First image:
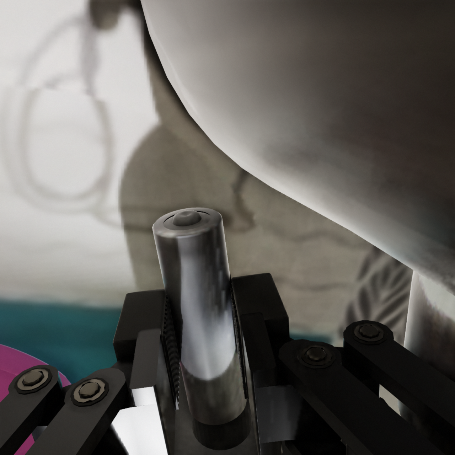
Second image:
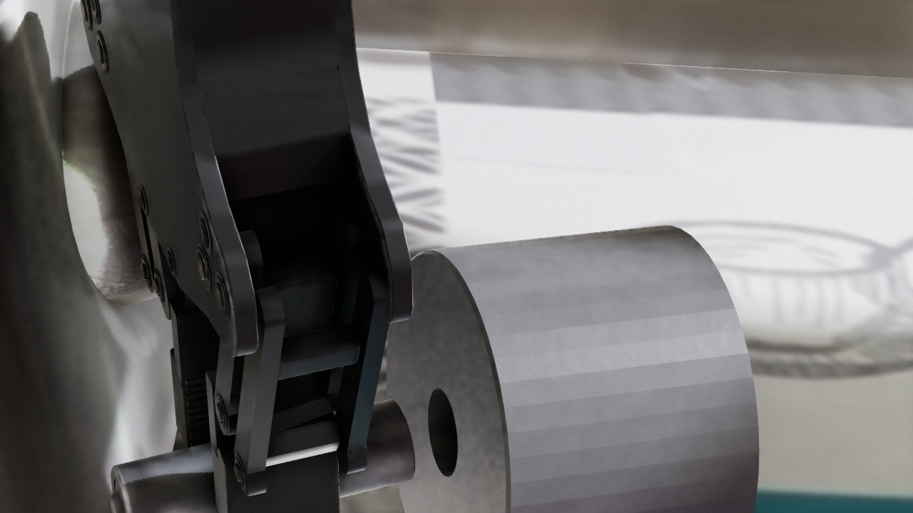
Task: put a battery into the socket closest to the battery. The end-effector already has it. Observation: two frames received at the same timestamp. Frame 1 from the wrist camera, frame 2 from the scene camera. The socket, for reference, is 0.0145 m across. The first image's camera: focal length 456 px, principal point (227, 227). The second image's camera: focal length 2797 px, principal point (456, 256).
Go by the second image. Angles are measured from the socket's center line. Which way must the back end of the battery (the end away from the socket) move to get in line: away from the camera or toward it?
Toward it

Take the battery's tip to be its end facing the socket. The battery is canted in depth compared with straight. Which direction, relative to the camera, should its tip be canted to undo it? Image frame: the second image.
Away from the camera

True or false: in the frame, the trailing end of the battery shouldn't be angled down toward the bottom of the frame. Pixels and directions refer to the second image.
True
